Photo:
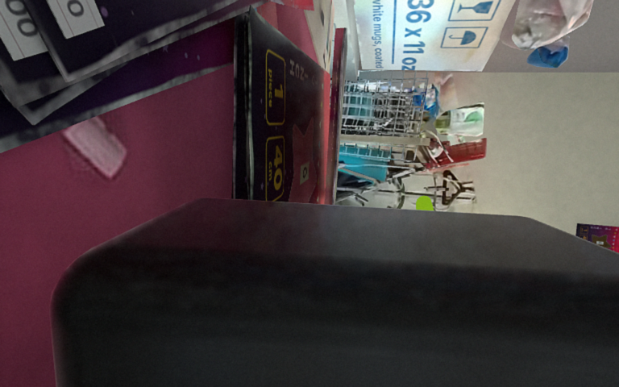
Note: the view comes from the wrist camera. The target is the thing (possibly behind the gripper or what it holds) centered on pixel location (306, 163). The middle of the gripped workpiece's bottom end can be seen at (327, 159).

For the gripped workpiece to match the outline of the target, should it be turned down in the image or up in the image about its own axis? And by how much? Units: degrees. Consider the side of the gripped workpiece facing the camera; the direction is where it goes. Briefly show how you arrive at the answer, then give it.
Across its leading end, its midline runs from (321, 254) to (336, 28)
Matched to the target, that would run from (321, 267) to (335, 32)
So it's rolled about 14° down in the image
Answer: Up, 14 degrees
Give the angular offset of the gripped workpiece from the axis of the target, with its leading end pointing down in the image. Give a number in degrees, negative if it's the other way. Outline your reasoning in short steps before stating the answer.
Leading end at (327, 159)
10 mm back along its center line: (341, 159)
If it were straight, that would be at (341, 159)
The difference has a component of 0.0 px up in the image
At about 1.37 px/mm, that's 0.0 / 1.37 = 0.0 mm
Its tail end leans asin(0.0 / 10) = 0° that way
Answer: 0
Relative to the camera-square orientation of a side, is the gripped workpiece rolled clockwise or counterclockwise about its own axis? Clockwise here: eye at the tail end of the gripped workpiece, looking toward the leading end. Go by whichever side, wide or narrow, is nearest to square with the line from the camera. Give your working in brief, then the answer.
Across its leading end, its midline runs from (321, 254) to (336, 28)
Square to the camera, that would run from (321, 272) to (335, 36)
So it's rolled about 21° counterclockwise
Answer: Counterclockwise
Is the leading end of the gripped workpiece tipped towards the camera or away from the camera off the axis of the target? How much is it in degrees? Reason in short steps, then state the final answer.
If it were straight, the gripped workpiece would be seen about 81° from end-on
It's seen about 91° from end-on
Its tail end leans 91 - 81 = 10° away from the camera, so its leading end points towards the camera
Answer: Towards, 10 degrees
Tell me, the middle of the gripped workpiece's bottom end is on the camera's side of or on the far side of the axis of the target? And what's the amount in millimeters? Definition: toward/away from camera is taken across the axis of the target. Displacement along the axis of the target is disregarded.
Unclear from this view: somewhere between 44.0 mm to the camera's side and 28.0 mm to the camera's side. I'd look again from closer, or from another side.
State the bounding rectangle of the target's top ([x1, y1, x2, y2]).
[256, 7, 331, 336]
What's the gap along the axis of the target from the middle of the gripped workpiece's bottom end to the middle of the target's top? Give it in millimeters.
23.6 mm
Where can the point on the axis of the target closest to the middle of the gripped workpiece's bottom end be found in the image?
(333, 165)
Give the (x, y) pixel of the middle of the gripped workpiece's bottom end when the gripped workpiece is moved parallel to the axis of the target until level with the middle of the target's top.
(297, 157)
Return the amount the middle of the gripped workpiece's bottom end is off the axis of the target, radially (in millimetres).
34.2 mm
